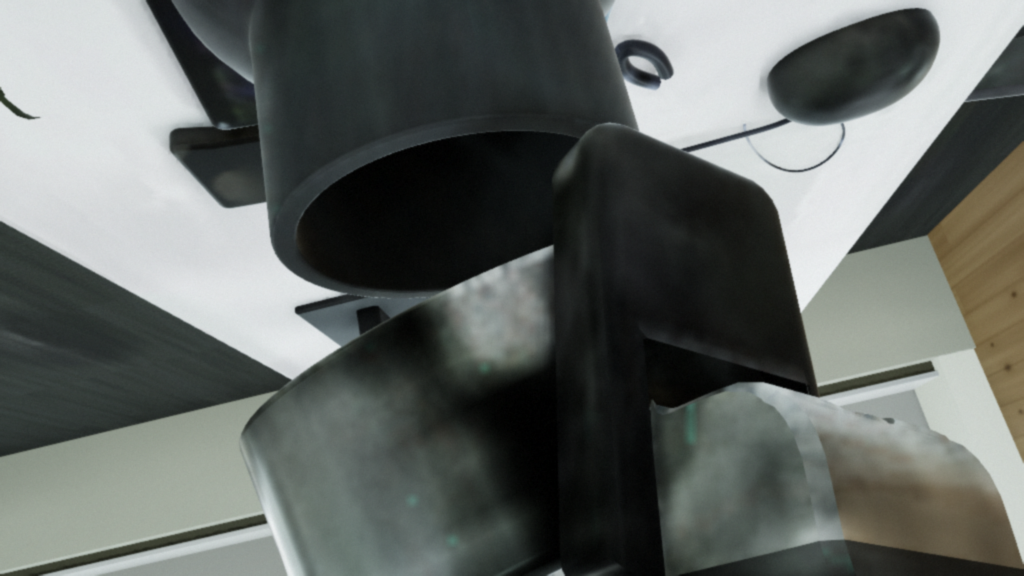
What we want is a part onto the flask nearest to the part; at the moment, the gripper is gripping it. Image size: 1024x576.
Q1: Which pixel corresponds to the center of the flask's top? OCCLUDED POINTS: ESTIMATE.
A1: [467, 226]
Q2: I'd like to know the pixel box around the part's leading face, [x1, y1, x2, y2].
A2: [237, 213, 698, 450]
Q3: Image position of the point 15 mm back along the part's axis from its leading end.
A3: [536, 463]
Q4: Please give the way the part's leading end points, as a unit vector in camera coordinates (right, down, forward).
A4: [-0.43, -0.87, 0.23]
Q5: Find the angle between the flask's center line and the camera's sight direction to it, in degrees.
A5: 64.7
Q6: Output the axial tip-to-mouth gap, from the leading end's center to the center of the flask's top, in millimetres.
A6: 16.7
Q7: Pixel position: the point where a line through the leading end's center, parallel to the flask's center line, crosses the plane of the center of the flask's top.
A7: [454, 216]
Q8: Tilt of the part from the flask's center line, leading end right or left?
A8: Left
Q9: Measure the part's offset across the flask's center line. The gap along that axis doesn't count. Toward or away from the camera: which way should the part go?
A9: Away from the camera
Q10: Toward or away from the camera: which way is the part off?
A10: Toward the camera
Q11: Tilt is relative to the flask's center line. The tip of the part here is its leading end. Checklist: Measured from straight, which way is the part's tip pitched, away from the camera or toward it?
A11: The tip is pitched 5.5° toward the camera.
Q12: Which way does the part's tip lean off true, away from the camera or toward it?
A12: Toward
